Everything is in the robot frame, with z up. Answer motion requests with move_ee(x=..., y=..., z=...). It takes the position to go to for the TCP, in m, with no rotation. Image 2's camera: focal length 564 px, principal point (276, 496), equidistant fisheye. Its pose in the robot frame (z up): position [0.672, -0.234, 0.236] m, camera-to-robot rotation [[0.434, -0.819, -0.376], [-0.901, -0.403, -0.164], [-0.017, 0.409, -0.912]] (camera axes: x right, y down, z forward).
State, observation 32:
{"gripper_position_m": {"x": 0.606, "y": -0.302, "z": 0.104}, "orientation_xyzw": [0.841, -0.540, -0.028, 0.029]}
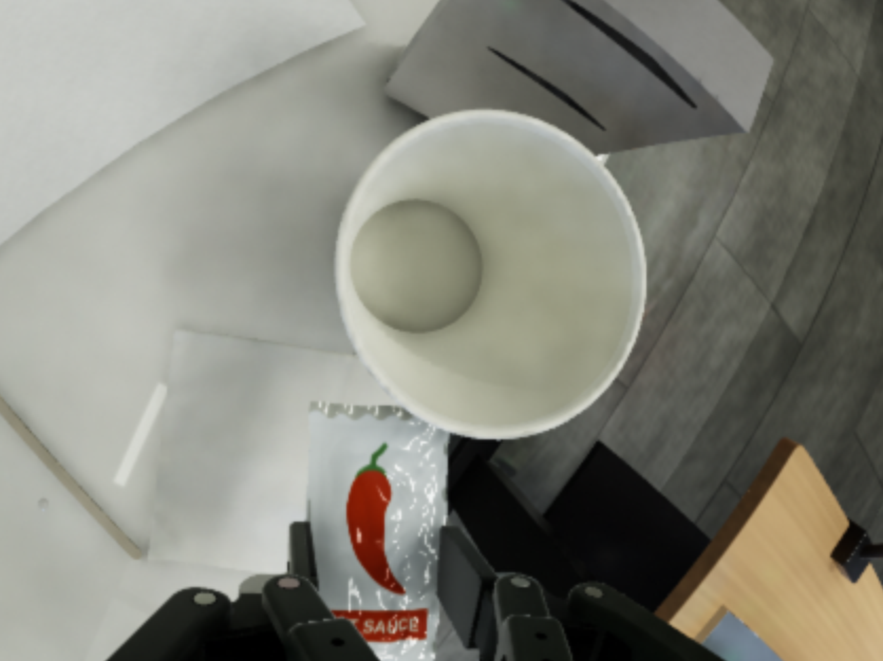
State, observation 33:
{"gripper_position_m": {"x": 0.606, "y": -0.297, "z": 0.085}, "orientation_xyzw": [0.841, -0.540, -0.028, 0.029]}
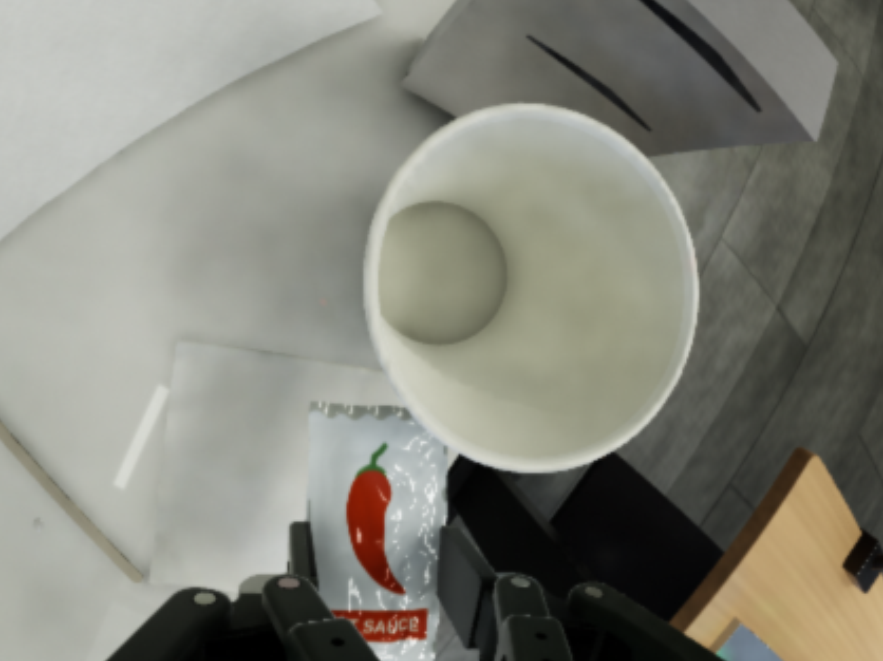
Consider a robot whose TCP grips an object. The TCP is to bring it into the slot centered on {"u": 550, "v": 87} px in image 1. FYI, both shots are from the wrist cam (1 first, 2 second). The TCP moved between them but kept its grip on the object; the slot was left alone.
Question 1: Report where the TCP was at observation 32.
{"x": 0.606, "y": -0.302, "z": 0.104}

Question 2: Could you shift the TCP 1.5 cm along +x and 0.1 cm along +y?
move_ee(x=0.621, y=-0.296, z=0.085)
